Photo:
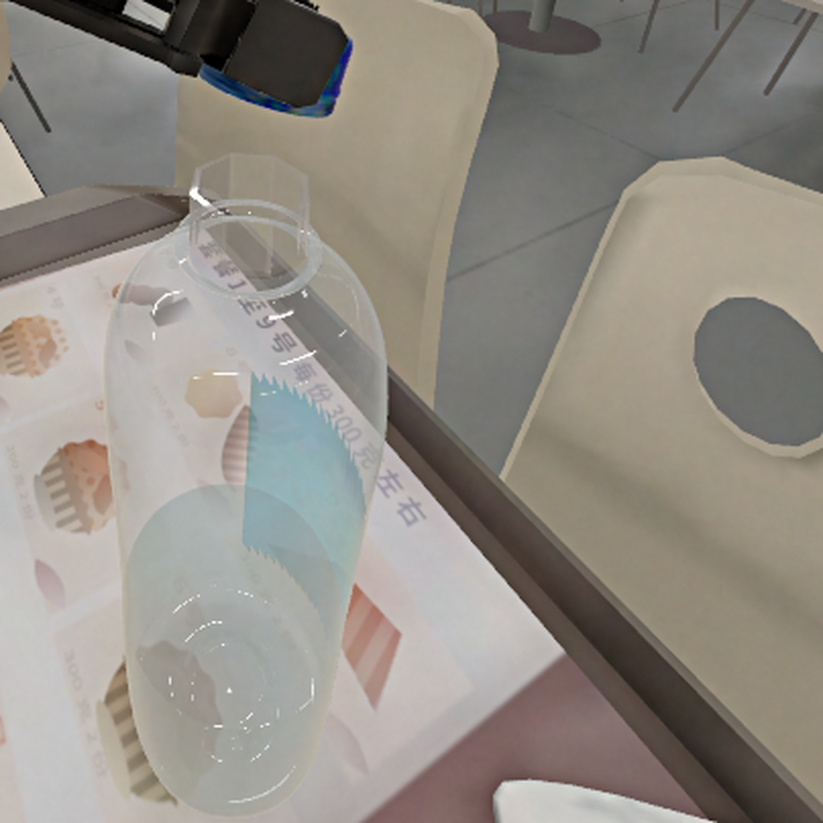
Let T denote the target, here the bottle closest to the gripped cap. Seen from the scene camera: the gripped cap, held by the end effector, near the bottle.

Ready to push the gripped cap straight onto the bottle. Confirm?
No. Tilt the gripped cap's upper end 14° left and 14° toward the camera, pivoting on its lower end. Move the gripped cap 1.8 mm left and 16.8 mm toward the camera. Then push it straight on.
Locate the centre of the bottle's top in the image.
[250, 185]
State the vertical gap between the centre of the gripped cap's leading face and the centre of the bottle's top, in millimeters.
13.8 mm
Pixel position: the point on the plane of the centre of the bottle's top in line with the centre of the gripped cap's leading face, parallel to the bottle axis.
[260, 144]
